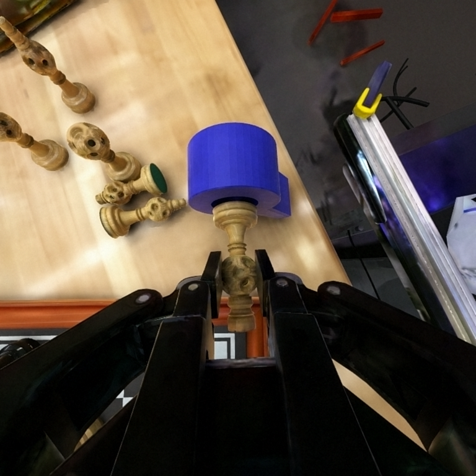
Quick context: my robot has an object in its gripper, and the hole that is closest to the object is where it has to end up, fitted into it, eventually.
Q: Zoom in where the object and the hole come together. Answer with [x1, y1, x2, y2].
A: [140, 120, 370, 350]
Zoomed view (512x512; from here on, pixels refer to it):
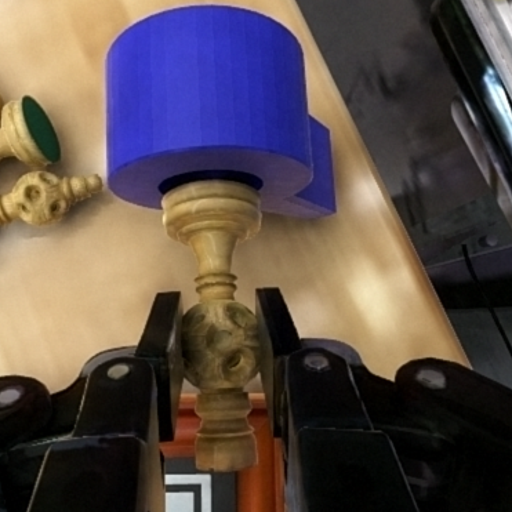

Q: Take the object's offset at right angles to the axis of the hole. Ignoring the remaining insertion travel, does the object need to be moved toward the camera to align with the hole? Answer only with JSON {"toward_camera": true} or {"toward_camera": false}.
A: {"toward_camera": true}

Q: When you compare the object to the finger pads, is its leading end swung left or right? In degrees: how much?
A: 0°

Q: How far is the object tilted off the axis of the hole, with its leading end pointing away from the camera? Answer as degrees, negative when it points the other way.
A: 9

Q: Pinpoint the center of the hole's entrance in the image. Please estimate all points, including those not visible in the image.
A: (210, 187)

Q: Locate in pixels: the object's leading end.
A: (211, 203)

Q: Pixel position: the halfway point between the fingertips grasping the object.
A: (217, 317)

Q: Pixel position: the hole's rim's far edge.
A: (211, 201)

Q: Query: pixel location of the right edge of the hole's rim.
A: (263, 185)

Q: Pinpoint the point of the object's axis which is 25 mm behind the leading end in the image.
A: (215, 280)

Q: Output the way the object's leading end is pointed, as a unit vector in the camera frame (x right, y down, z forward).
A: [-0.05, -0.96, 0.28]

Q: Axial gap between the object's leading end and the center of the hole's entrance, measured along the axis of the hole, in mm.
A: 3.7 mm

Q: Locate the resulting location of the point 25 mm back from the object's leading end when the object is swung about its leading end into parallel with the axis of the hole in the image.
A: (215, 282)

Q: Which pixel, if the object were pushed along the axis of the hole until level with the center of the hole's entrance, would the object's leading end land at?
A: (211, 191)

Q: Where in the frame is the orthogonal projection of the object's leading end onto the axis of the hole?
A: (211, 199)

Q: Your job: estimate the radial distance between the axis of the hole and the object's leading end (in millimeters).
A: 4.2 mm
